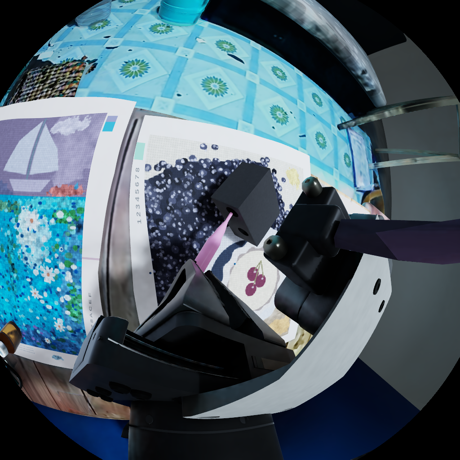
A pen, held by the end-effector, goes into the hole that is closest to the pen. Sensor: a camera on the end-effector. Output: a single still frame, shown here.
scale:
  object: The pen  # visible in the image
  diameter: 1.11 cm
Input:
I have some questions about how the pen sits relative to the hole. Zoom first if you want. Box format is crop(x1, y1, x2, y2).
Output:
crop(160, 170, 260, 270)
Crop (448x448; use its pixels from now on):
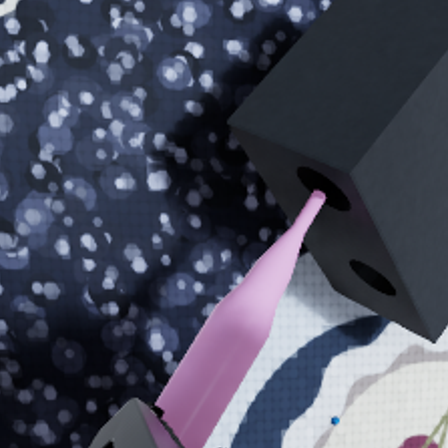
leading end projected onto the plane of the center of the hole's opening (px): (323, 189)
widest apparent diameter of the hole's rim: 67 px
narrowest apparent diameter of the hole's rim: 22 px
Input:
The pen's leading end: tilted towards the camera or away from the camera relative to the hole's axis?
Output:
away
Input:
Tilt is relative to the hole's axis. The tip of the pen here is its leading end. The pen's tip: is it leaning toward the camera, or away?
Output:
away
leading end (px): (319, 194)
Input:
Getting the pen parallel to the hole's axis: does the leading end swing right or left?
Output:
right
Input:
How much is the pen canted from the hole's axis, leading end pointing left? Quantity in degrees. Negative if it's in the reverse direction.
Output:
6
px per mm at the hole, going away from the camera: 1.7
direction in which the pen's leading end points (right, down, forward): [0.47, -0.80, 0.37]
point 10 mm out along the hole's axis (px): (292, 228)
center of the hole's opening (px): (323, 189)
